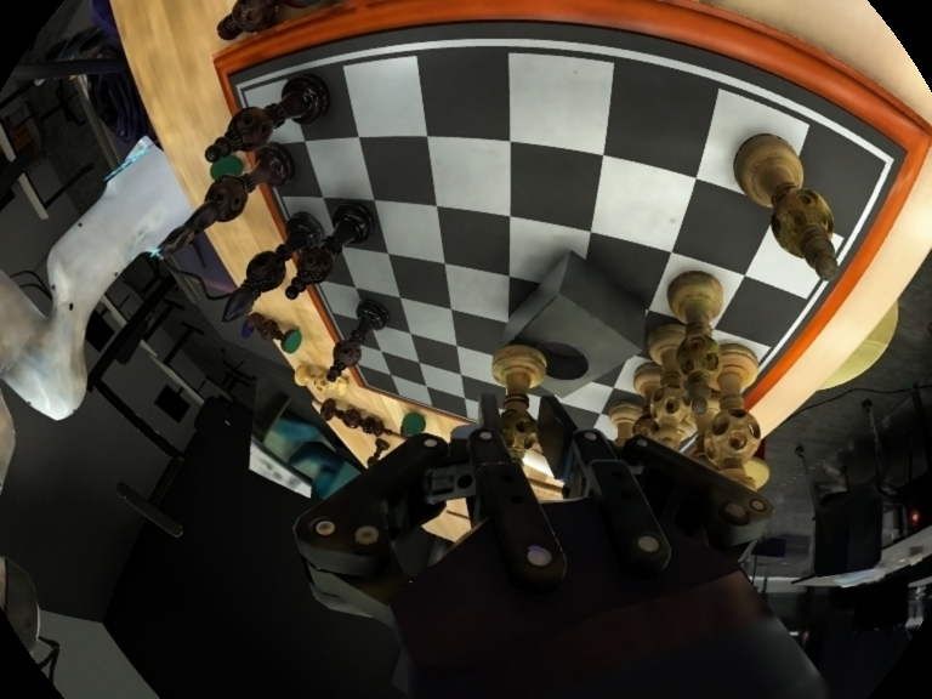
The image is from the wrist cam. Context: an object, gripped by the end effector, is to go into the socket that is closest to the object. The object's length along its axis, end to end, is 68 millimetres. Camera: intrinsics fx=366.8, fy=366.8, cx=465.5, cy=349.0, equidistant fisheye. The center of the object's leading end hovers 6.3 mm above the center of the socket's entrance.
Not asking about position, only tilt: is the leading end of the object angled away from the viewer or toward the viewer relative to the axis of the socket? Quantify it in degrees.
Away, 4°

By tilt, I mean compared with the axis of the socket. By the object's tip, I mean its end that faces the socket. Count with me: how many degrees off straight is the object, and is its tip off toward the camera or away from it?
4 degrees, away from the camera.

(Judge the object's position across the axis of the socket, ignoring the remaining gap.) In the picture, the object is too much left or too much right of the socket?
Too much left

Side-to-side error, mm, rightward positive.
-20.0 mm

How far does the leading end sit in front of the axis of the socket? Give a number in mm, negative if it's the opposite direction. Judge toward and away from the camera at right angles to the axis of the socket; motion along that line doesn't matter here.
-1.3

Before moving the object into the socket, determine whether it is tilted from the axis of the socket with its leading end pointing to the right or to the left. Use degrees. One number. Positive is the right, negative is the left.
-13

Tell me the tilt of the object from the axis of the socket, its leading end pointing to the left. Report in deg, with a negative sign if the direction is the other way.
+13
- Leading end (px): (519, 361)
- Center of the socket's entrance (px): (559, 362)
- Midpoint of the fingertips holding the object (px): (516, 413)
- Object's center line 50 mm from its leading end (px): (513, 448)
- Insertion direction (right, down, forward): [0.37, -0.76, 0.54]
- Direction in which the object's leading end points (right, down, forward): [0.14, -0.77, 0.63]
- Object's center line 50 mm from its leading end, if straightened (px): (487, 445)
